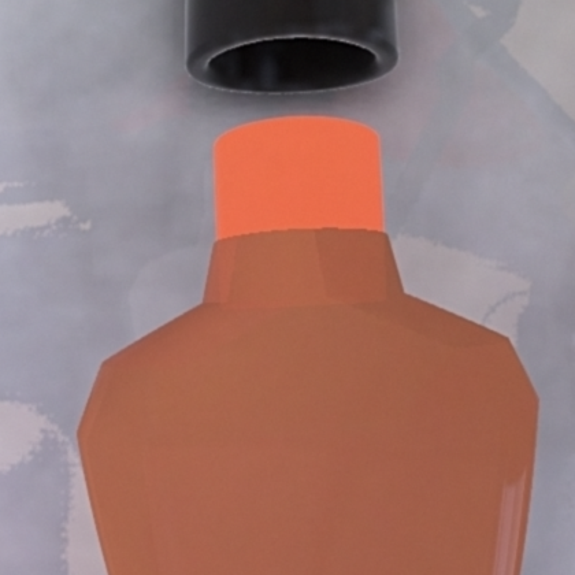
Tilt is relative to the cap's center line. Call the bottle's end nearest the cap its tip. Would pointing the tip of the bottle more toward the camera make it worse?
No

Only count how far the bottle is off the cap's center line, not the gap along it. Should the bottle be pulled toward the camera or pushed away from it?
pushed

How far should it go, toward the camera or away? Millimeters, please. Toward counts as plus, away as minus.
-2.2 mm
